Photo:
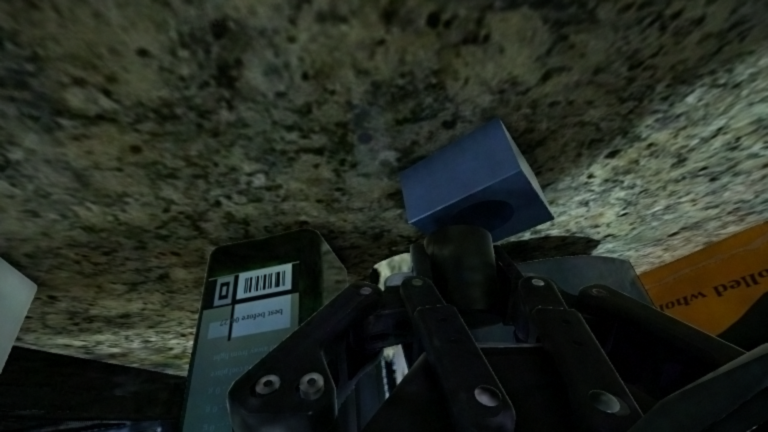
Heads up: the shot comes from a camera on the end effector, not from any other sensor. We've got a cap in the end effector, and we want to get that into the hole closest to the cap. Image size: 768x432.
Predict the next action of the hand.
Swing the cap's rear end 7.7 deg right, pivoting on its leading end. Shift the cap 13.1 mm right. Then push it straight in.
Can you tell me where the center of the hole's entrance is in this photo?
(480, 219)
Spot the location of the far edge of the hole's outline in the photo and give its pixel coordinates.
(483, 234)
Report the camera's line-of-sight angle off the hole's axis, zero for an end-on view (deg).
61.4 deg
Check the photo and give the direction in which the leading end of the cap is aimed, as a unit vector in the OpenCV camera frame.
[0.02, -0.86, 0.52]
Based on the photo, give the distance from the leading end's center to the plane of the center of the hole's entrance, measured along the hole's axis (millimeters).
7.7 mm
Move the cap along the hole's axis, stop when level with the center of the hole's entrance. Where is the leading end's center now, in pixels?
(453, 227)
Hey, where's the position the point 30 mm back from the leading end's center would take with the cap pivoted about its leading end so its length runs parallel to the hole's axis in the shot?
(473, 303)
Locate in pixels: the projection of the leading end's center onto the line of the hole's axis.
(485, 233)
